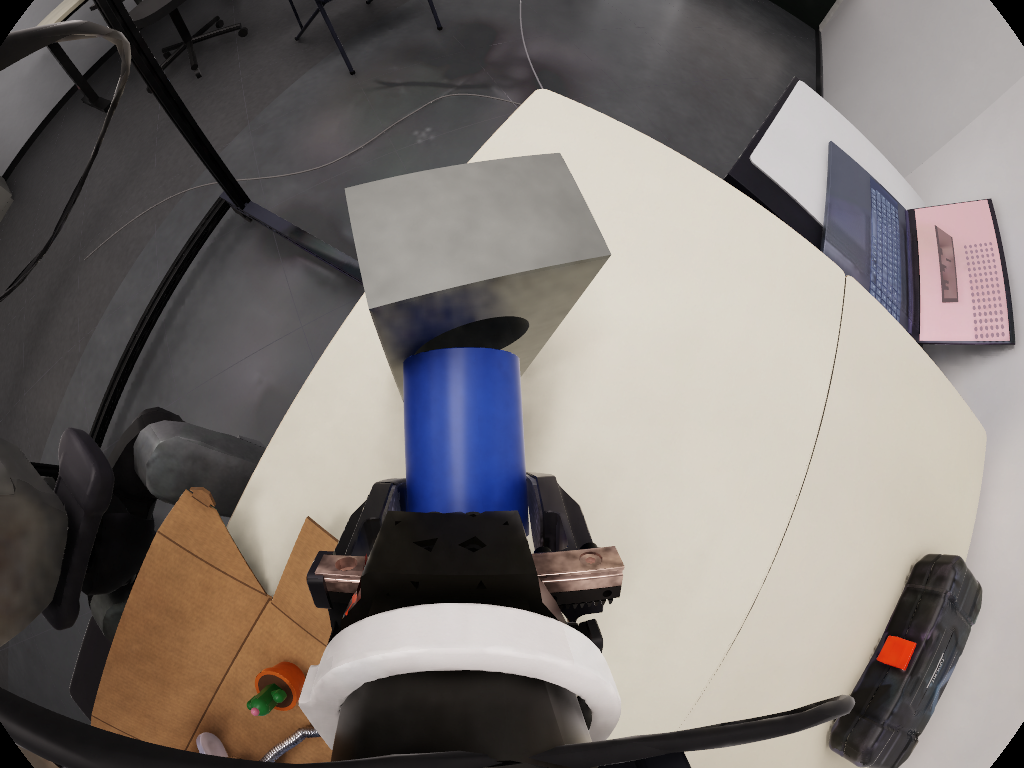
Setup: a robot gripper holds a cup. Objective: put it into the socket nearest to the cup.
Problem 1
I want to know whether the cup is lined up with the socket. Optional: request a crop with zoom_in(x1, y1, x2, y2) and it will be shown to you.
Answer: zoom_in(300, 280, 590, 570)
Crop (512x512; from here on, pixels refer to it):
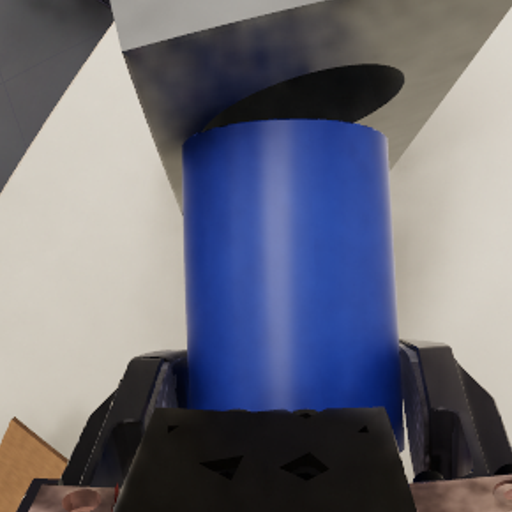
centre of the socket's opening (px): (303, 113)
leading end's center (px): (284, 145)
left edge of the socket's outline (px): (201, 146)
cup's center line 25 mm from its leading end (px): (288, 247)
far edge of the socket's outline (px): (310, 140)
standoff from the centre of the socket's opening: 6.8 mm
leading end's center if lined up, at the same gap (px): (311, 138)
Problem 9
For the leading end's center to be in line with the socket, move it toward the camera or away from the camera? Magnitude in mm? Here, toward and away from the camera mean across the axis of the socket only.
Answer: 1.1 mm away
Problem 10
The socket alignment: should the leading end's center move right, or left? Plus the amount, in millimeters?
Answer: 6.8 mm right
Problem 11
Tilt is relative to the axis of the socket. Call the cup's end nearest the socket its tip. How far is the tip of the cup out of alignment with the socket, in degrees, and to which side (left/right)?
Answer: 15 degrees, right
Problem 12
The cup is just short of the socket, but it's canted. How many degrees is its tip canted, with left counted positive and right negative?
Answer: -15°
